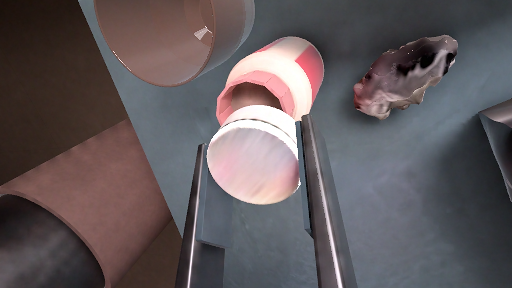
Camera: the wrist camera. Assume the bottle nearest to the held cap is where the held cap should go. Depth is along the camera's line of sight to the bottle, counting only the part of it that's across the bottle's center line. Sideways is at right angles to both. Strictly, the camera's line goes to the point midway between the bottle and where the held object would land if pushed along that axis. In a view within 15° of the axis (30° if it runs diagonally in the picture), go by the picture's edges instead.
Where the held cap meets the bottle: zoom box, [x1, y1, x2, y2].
[170, 50, 350, 230]
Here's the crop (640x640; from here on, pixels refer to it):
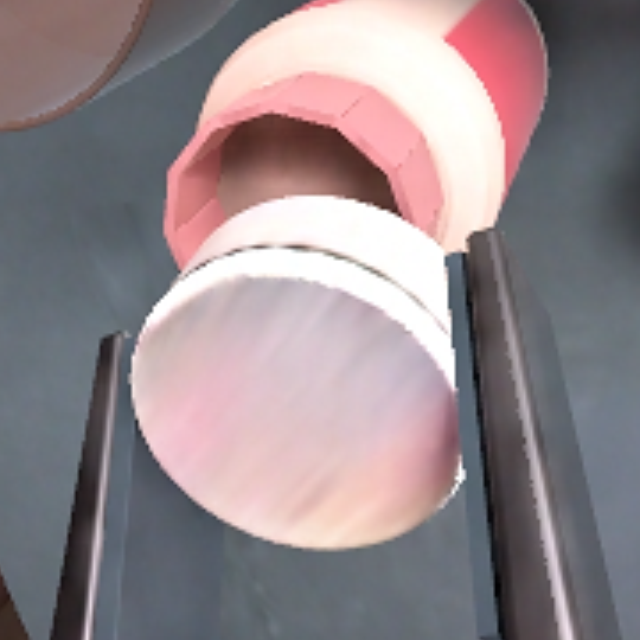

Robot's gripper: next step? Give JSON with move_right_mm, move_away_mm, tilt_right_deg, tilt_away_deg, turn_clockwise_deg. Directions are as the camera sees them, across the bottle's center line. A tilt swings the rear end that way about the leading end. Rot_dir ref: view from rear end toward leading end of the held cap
{"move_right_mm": -12.4, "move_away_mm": -6.6, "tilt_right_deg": -6, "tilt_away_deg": 0, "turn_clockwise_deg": 0}

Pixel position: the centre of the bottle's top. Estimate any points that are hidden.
[286, 235]

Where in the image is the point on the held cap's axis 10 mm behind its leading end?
[311, 379]

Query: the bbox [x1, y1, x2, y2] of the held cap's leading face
[181, 191, 487, 460]

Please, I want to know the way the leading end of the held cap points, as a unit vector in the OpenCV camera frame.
[0.23, -0.52, 0.82]

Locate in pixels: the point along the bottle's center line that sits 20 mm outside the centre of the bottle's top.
[227, 301]

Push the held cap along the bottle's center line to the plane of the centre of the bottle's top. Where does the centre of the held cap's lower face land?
[335, 326]

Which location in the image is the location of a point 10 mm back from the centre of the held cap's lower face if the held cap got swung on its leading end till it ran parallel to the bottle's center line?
[305, 374]

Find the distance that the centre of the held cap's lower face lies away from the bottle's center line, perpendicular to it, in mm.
14
